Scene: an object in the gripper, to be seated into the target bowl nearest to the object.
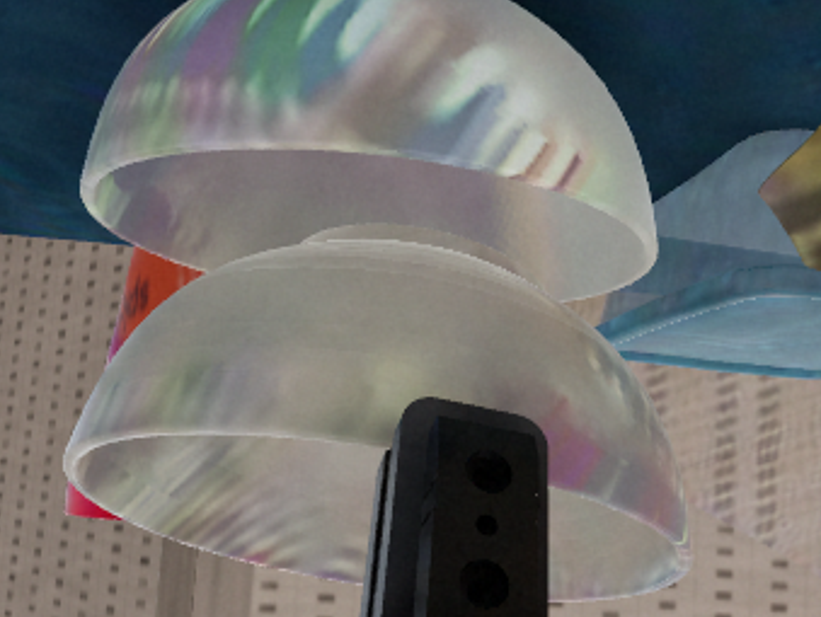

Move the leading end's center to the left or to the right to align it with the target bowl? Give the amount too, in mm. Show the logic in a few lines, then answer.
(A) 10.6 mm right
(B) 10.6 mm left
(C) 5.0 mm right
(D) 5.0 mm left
Leading end at [424, 290], target bowl at [379, 245]
Gap along the axis ≈ 9.4 mm
Pushed straight in, it lands at [427, 248]
Its miss has a component of 48.2 px to the right
Scale that way ≈ 4.53 px/mm
Offset = 48.2 / 4.53 = 10.6 mm
So: B
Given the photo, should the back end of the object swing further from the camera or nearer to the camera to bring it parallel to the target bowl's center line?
Further
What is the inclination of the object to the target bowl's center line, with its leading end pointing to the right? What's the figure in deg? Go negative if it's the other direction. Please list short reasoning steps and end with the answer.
Leading end at [424, 290]
30 mm back along its center line: [400, 415]
If it were straight, that would be at [415, 425]
The difference has a component of 16.5 px to the left
At about 4.7 px/mm, that's 16.5 / 4.7 = 3.5 mm
Its back end leans asin(3.5 / 30) = 7° that way, so its leading end points to the right
So: 7
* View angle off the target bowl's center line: 76 degrees
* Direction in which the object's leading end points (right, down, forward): [0.14, -0.92, 0.38]
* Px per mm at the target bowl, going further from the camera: 1.1
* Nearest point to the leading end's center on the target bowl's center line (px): [376, 287]
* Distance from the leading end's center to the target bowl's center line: 10.7 mm
